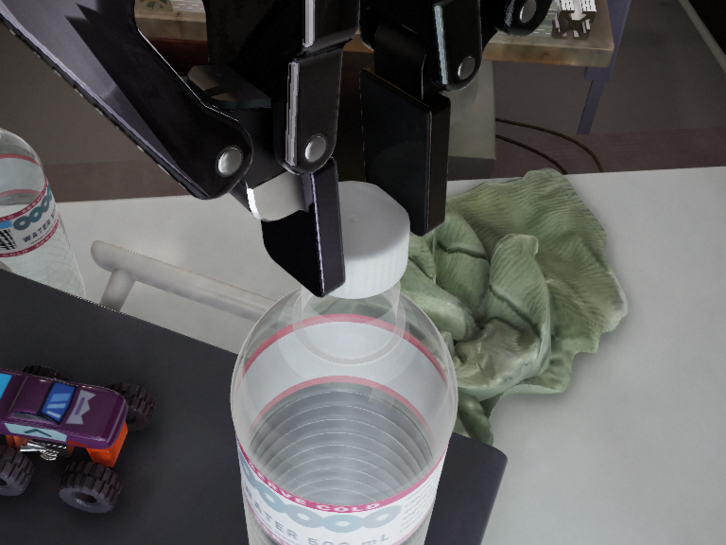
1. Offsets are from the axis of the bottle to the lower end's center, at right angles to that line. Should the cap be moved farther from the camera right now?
No
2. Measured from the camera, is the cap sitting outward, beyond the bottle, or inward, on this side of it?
Outward
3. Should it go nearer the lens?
Yes
